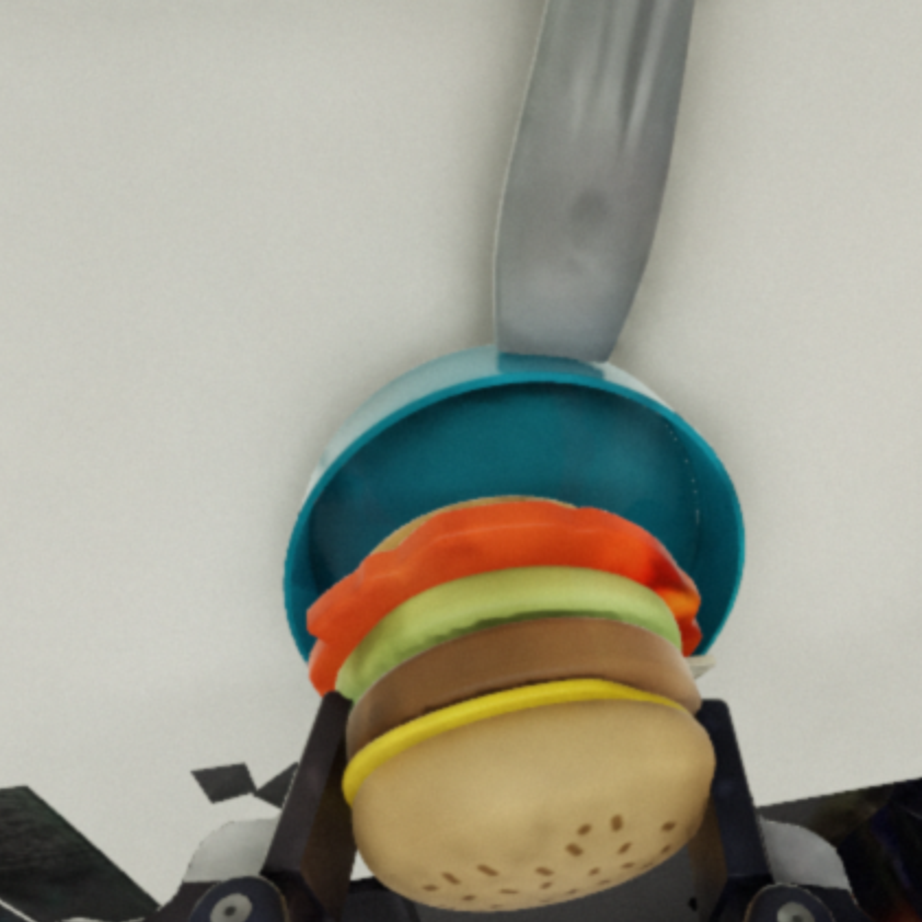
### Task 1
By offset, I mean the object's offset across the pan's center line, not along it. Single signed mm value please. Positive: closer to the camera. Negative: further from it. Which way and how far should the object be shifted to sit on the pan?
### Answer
-17
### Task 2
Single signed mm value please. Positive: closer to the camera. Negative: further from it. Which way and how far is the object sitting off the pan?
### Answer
17
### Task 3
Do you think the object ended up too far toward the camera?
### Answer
Yes
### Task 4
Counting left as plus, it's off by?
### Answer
7 mm
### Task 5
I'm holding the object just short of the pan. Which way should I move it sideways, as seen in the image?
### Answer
Right.
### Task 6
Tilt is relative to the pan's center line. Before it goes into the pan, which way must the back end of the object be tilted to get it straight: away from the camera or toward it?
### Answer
The back end must be tilted 14° toward the camera.
